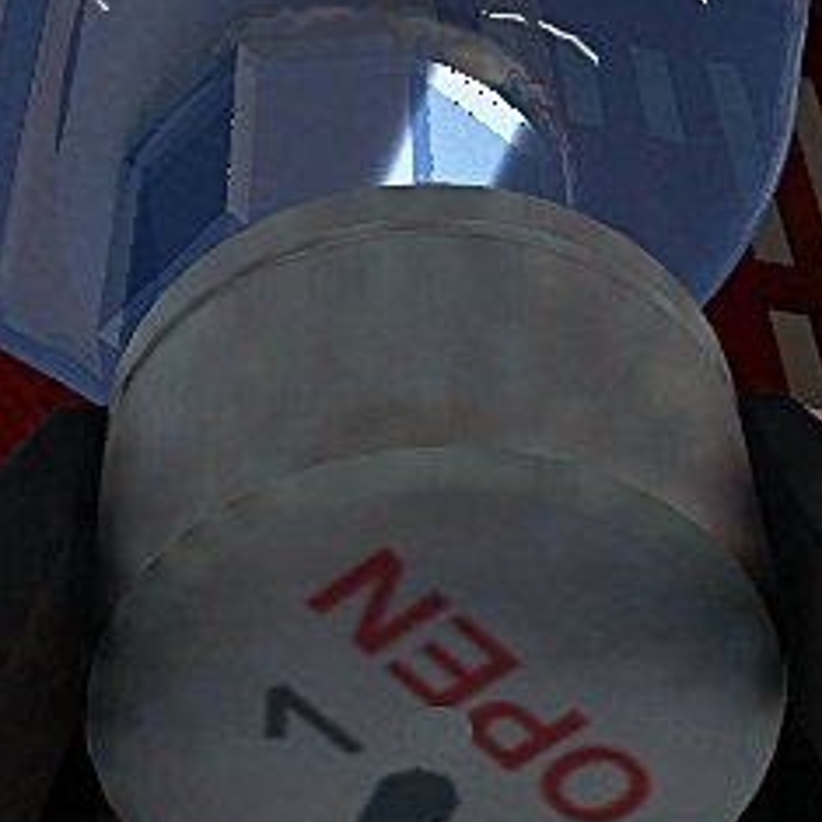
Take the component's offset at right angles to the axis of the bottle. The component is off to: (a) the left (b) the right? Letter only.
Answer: b
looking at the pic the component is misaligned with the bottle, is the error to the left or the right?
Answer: to the right
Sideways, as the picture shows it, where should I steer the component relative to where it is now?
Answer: Further left
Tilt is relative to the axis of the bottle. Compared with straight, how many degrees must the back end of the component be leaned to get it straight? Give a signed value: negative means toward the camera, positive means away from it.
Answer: +2°
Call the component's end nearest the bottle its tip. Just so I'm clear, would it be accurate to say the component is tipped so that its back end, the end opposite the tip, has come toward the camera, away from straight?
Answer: Yes
